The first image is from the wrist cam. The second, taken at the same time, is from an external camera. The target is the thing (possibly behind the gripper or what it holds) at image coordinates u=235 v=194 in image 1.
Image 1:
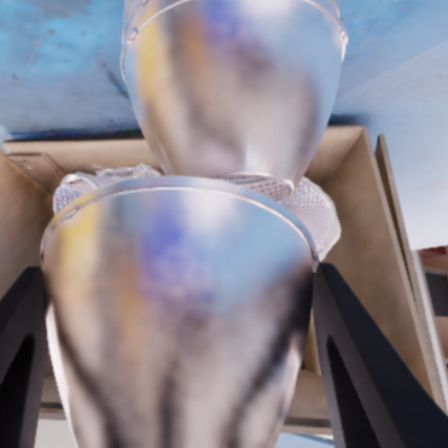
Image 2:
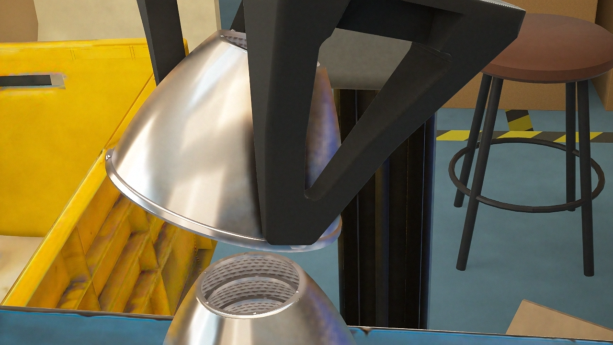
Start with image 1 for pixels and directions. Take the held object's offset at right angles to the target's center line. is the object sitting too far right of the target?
no
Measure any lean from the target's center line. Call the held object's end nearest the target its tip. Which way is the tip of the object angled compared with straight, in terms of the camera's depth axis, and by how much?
Away from the camera, 23°
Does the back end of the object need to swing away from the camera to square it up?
Yes
